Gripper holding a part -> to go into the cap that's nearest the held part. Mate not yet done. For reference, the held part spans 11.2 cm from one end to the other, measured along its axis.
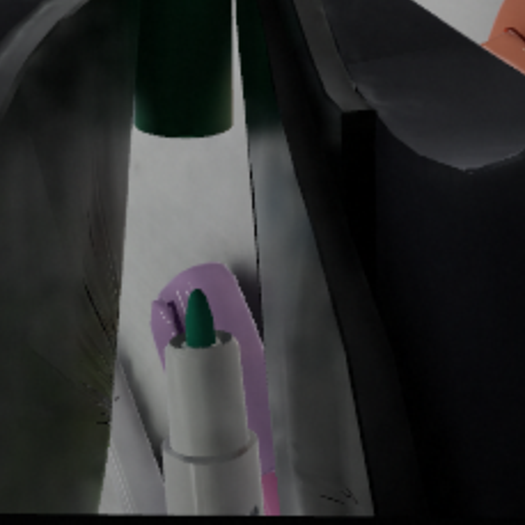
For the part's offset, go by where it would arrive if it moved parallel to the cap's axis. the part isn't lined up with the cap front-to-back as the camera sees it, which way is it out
back, away from the camera
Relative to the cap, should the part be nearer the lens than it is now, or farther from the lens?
Nearer
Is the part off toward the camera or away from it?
away
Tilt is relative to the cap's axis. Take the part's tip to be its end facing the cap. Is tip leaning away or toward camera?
away
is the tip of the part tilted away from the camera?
yes
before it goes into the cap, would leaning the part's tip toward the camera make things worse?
no
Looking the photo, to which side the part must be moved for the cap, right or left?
Left
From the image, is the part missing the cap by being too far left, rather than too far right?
No
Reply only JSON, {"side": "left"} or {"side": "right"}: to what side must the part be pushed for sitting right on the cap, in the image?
{"side": "left"}
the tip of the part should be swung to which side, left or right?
right
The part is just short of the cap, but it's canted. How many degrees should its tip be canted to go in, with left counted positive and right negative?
-5°
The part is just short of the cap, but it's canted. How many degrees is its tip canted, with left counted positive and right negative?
+5°
